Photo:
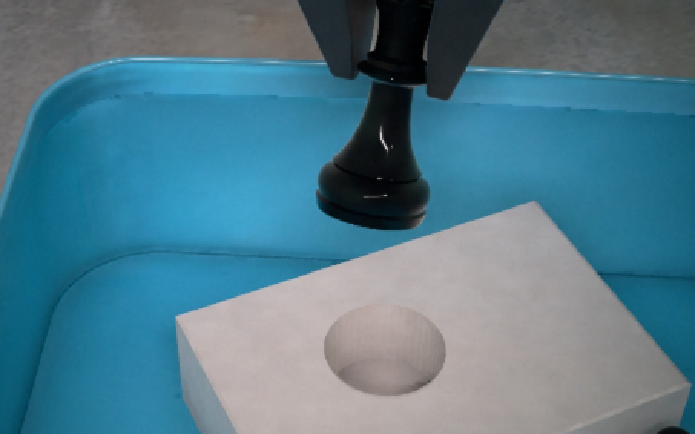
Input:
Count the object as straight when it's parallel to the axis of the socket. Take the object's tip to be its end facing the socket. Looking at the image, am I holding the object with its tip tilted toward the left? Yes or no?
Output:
Yes
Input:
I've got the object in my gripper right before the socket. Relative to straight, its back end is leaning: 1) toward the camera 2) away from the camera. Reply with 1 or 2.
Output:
2
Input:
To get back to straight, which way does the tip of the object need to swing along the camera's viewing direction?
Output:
Away from the camera
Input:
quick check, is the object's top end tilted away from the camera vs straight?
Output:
yes
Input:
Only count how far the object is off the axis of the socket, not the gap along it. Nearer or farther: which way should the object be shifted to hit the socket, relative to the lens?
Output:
Farther
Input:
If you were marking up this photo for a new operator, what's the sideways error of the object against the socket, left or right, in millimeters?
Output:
Left, 4.4 mm
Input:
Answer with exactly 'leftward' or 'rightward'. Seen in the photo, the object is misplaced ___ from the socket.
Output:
leftward
